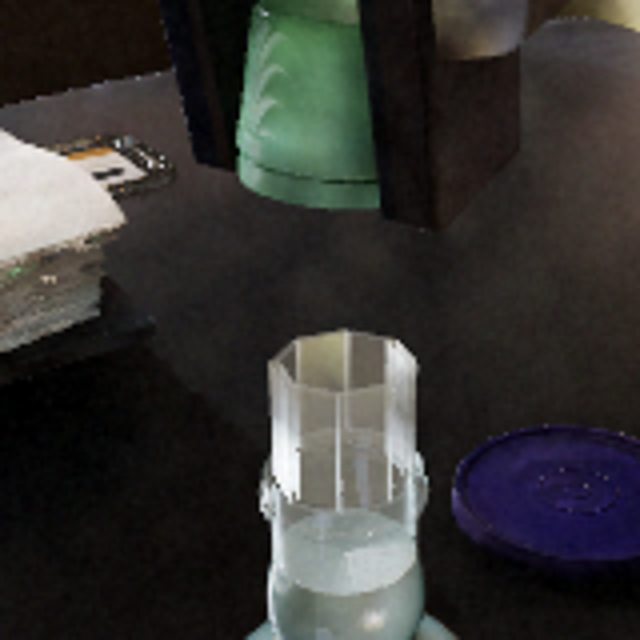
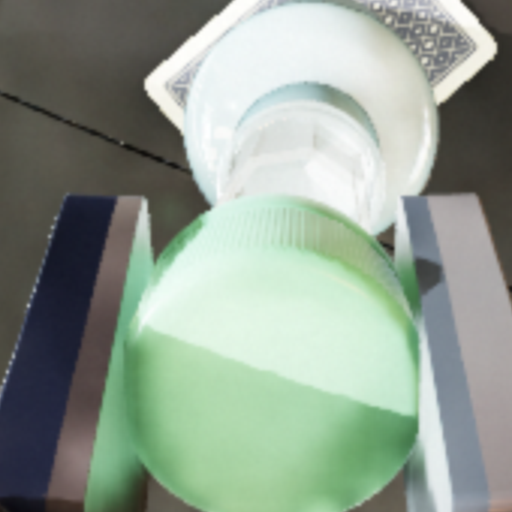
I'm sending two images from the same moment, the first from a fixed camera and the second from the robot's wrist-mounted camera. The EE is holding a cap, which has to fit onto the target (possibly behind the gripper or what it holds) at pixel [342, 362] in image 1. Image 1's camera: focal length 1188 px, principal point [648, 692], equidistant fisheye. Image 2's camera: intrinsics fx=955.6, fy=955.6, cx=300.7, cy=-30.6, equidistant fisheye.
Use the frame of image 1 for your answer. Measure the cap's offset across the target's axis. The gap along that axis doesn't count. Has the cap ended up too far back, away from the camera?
No

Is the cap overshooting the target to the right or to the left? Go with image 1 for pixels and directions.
left

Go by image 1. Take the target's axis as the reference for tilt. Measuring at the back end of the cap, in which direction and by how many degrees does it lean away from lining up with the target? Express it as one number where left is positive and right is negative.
-5°
